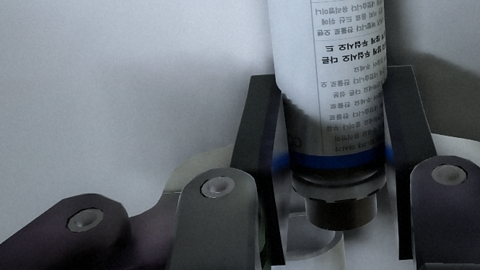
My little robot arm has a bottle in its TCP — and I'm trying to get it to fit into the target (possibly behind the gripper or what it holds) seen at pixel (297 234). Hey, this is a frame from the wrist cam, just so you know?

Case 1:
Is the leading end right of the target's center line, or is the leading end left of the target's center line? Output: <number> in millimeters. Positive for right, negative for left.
10.8
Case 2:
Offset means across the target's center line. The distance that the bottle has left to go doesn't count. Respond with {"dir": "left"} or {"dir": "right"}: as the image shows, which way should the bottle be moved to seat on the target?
{"dir": "left"}
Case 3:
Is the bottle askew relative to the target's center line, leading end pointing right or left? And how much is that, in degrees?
1° left
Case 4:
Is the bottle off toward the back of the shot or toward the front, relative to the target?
Toward the front
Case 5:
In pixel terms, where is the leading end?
[341, 212]
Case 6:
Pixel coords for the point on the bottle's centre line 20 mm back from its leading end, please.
[335, 132]
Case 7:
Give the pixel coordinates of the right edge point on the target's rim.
[335, 229]
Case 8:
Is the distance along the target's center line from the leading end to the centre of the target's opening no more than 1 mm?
no
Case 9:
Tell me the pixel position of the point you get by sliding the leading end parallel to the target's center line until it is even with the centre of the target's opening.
[343, 234]
